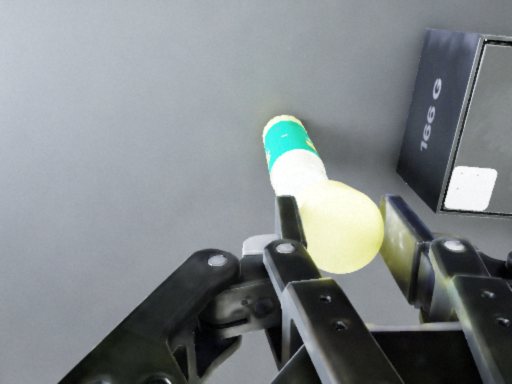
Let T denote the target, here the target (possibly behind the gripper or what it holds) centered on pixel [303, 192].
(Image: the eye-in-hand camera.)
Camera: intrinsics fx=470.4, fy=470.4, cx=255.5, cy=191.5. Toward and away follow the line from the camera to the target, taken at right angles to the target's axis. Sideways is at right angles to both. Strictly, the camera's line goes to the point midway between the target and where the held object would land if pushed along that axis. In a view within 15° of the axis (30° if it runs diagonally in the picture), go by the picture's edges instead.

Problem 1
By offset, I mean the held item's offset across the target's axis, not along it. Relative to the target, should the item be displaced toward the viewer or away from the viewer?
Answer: Away from the viewer
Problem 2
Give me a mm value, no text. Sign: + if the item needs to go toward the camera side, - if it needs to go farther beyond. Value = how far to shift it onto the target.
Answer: -2.4
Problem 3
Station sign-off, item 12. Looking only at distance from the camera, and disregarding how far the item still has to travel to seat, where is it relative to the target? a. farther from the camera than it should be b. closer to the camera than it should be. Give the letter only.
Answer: b
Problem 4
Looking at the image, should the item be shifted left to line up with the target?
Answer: Yes
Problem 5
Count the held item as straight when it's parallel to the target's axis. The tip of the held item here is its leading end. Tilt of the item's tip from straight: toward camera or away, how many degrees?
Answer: Away, 14°
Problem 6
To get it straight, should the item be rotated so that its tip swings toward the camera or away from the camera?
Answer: Toward the camera
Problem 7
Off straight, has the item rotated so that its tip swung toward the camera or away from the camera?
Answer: Away from the camera
